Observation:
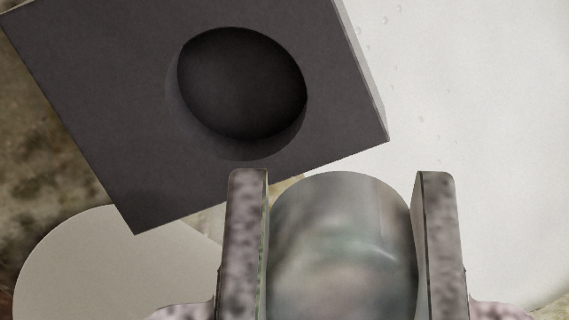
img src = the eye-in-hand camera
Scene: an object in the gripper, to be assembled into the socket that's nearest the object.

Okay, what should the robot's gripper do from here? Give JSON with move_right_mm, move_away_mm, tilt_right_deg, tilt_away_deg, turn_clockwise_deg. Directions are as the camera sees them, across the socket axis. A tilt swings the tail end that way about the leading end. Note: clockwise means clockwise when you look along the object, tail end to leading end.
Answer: {"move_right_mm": -27.3, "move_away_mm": -12.8, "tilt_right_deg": -2, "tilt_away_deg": -8, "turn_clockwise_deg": 0}
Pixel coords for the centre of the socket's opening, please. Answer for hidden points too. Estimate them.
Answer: (236, 97)
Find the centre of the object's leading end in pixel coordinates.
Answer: (340, 232)
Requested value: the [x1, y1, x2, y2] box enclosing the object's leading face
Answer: [266, 171, 413, 286]
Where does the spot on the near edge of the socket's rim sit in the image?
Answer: (245, 28)
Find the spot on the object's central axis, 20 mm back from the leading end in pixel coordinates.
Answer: (341, 298)
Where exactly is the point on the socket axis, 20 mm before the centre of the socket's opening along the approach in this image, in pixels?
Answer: (224, 127)
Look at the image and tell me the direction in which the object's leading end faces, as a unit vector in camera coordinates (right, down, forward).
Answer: [-0.07, -0.60, 0.80]
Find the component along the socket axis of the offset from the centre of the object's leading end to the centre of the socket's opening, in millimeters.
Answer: 34.0 mm
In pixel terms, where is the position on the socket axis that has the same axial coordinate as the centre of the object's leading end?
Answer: (214, 153)
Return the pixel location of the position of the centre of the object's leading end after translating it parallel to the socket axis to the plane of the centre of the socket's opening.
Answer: (340, 165)
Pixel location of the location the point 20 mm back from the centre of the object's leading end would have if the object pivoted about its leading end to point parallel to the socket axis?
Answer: (340, 285)
